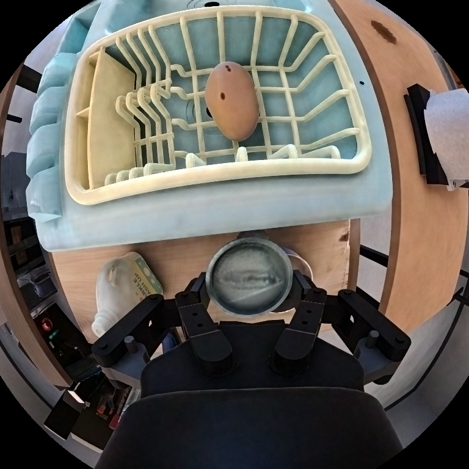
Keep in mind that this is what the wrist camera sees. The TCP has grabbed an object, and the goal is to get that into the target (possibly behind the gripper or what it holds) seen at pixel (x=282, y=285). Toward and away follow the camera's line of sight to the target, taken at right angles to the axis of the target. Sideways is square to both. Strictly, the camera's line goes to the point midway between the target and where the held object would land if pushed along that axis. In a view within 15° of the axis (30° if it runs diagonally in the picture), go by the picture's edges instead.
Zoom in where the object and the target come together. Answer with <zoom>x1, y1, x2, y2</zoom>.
<zoom>90, 150, 360, 420</zoom>
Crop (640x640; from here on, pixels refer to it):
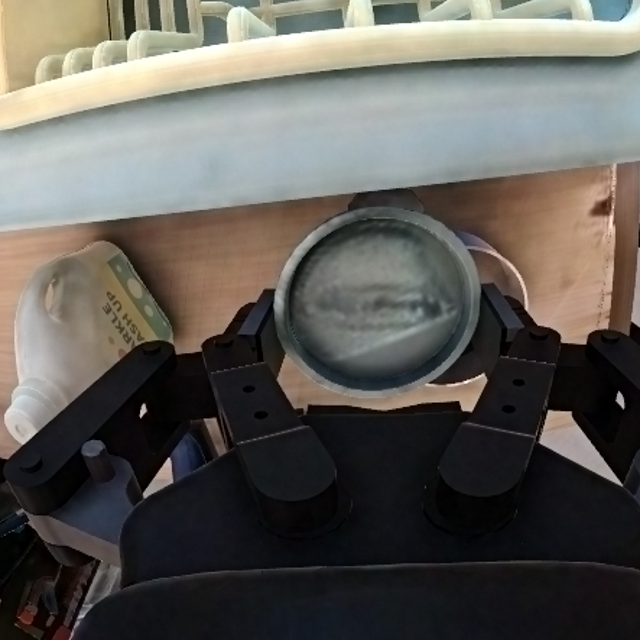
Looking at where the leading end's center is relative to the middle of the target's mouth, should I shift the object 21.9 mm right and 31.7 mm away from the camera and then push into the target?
Yes. It's already straight, so go ahead.
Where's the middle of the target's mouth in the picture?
[456, 321]
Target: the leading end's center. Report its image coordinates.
[377, 301]
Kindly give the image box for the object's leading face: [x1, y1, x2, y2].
[290, 216, 460, 374]
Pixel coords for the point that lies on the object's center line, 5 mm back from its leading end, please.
[379, 307]
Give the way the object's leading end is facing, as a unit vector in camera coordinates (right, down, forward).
[-0.05, -0.18, 0.98]
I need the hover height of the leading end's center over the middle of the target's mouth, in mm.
18.5 mm
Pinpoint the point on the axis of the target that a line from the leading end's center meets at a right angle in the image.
[470, 344]
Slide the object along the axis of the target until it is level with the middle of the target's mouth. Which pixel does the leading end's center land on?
[371, 280]
